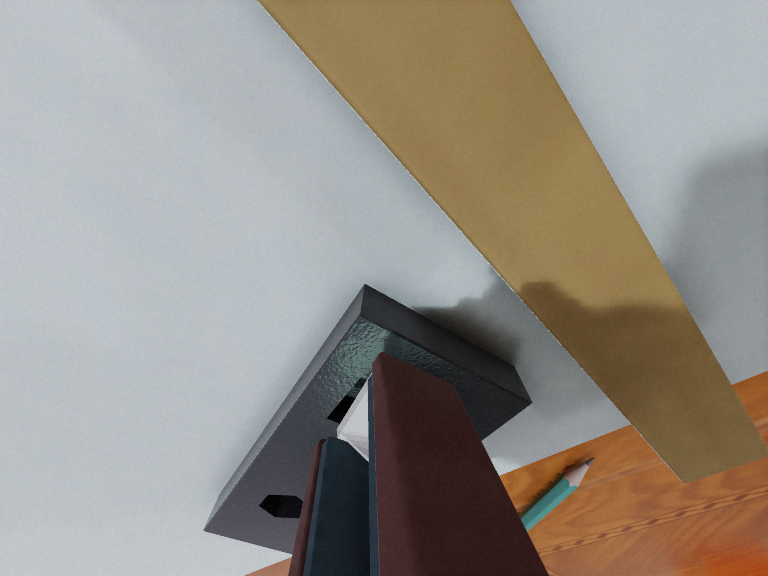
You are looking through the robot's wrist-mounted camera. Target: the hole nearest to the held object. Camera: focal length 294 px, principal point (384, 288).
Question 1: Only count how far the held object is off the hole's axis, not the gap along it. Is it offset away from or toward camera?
Toward

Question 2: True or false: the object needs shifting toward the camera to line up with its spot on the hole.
False

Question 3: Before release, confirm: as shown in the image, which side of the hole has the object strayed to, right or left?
Right

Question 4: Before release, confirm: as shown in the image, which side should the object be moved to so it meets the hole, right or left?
Left

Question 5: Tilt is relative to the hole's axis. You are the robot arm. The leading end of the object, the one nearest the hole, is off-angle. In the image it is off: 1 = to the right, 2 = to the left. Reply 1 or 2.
2

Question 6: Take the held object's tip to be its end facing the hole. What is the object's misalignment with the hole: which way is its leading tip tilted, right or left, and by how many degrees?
Left, 13.9 degrees

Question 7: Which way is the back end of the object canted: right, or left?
It's canted right.

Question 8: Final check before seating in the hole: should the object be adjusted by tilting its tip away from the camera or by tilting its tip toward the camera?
It should be adjusted by tilting its tip 2.3° toward the camera.

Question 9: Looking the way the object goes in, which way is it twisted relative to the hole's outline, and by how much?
Counterclockwise, 3.5°

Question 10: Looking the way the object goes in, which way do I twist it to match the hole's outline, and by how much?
Clockwise, 3.5°

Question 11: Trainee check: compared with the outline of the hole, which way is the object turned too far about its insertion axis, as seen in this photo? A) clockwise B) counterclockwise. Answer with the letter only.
B
